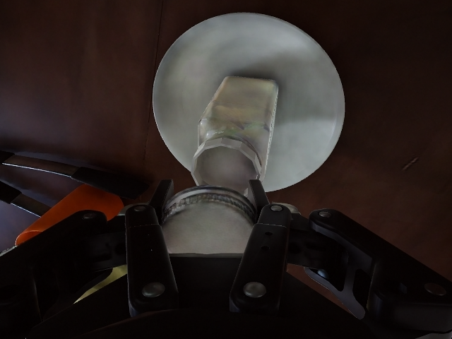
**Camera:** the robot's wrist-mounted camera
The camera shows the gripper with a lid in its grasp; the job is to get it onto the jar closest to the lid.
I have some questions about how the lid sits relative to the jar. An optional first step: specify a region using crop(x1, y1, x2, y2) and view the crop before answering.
crop(130, 80, 340, 290)
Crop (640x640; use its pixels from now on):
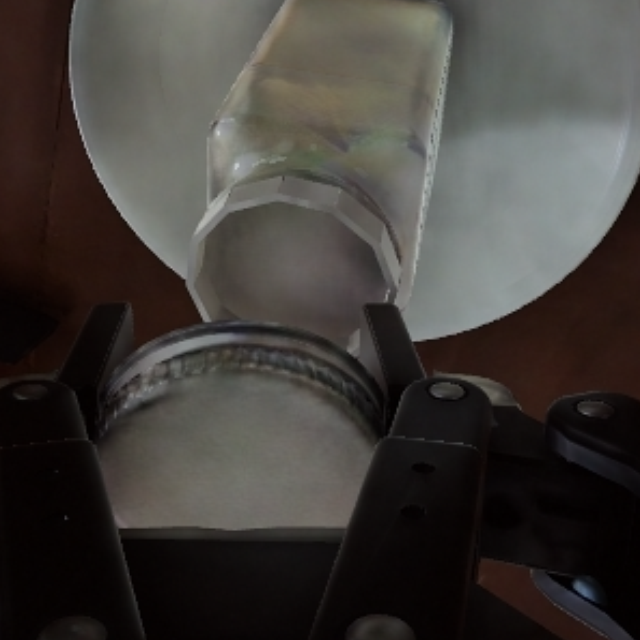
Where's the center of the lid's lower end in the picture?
(243, 433)
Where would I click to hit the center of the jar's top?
(288, 287)
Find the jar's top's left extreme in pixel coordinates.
(187, 253)
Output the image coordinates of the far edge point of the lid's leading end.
(212, 529)
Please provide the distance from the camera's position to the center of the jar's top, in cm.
17.9 cm
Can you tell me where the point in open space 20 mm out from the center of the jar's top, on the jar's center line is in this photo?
(265, 357)
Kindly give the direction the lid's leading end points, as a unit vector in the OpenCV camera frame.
[0.00, -0.57, 0.82]
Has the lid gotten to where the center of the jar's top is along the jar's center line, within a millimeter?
no
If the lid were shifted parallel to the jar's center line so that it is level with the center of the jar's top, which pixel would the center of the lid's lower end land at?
(289, 294)
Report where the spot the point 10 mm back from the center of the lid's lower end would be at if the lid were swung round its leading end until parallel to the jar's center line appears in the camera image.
(227, 481)
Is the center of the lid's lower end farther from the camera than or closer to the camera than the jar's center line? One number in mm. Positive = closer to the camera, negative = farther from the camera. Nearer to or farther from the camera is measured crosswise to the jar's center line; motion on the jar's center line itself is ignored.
-1.5
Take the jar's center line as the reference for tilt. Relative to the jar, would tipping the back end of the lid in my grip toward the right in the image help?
No
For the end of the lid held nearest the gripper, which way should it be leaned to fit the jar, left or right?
left
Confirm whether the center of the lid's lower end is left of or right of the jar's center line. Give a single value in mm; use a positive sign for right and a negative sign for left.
0.6
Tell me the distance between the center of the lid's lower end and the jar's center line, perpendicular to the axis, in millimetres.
1.6 mm
